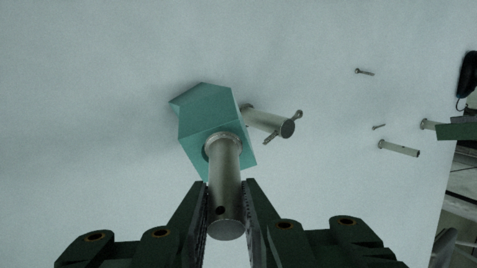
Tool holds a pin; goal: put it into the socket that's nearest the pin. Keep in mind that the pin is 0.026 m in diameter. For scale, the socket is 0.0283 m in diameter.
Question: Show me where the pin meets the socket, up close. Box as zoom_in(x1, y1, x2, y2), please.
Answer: zoom_in(130, 40, 310, 220)
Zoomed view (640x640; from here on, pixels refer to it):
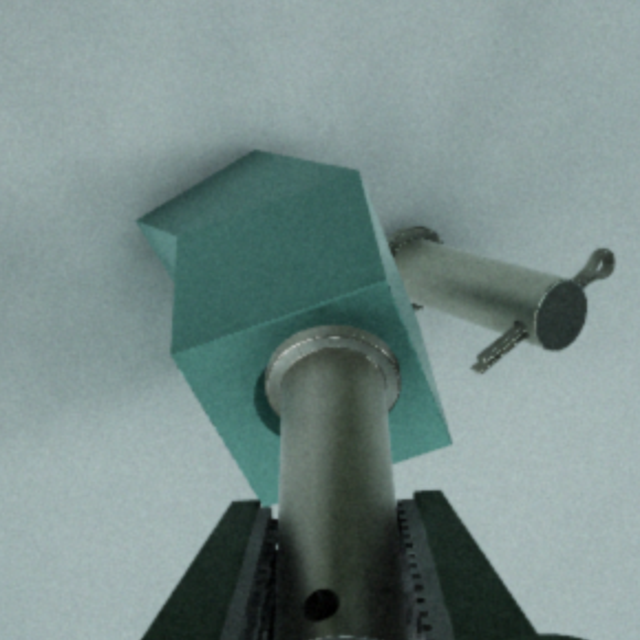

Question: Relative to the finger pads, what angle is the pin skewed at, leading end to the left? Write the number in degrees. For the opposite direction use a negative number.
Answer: 0.1

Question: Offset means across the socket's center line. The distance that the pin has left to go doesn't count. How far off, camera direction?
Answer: 12 mm too close to the camera.

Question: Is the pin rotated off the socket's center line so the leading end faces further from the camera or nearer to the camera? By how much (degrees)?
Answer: 0.8° nearer

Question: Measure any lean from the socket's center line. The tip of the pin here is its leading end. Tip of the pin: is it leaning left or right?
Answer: Right.

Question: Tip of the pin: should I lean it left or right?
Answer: Left.

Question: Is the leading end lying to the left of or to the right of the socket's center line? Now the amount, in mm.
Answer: 3 mm right

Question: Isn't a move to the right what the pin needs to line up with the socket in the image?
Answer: No
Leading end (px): (333, 376)
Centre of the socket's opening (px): (322, 395)
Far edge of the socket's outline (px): (329, 444)
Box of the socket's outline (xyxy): [254, 341, 389, 445]
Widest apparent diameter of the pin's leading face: 135 px
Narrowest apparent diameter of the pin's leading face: 102 px
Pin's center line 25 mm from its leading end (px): (336, 469)
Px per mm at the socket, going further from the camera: 3.7
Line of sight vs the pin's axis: 40.4°
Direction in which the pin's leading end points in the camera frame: [-0.06, -0.61, 0.79]
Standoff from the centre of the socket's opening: 9 mm
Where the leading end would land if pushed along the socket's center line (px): (328, 346)
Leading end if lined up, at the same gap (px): (326, 425)
